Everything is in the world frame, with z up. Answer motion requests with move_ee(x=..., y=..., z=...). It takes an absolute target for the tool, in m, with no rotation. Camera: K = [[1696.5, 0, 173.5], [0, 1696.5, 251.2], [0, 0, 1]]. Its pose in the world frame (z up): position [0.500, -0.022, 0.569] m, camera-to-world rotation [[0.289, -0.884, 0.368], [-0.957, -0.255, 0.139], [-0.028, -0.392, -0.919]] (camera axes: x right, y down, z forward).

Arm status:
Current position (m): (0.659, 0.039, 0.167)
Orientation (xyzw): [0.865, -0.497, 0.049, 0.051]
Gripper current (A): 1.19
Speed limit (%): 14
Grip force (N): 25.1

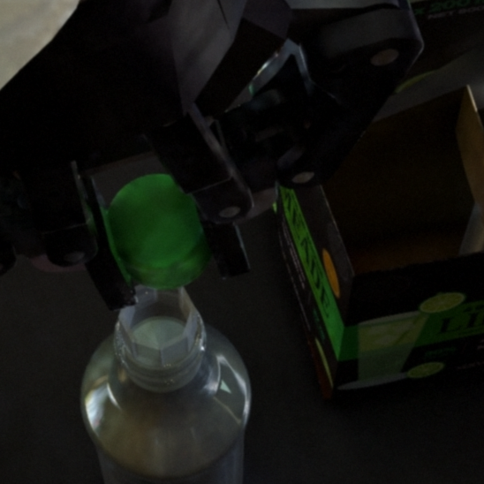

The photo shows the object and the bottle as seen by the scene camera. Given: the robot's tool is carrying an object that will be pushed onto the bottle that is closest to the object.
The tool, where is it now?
(0.659, 0.039, 0.167)
